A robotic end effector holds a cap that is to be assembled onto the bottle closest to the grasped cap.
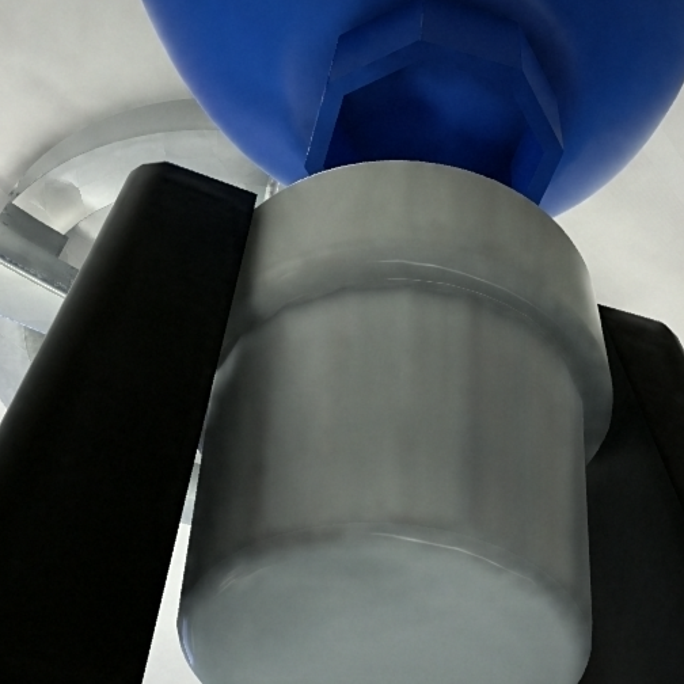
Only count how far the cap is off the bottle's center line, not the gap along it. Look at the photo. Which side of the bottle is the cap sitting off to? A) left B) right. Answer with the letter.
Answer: A

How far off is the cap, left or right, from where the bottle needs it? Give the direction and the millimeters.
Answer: 2 mm left

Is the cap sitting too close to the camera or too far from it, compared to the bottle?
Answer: Too far

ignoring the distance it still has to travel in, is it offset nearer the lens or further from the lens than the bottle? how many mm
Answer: further from the lens, 2 mm
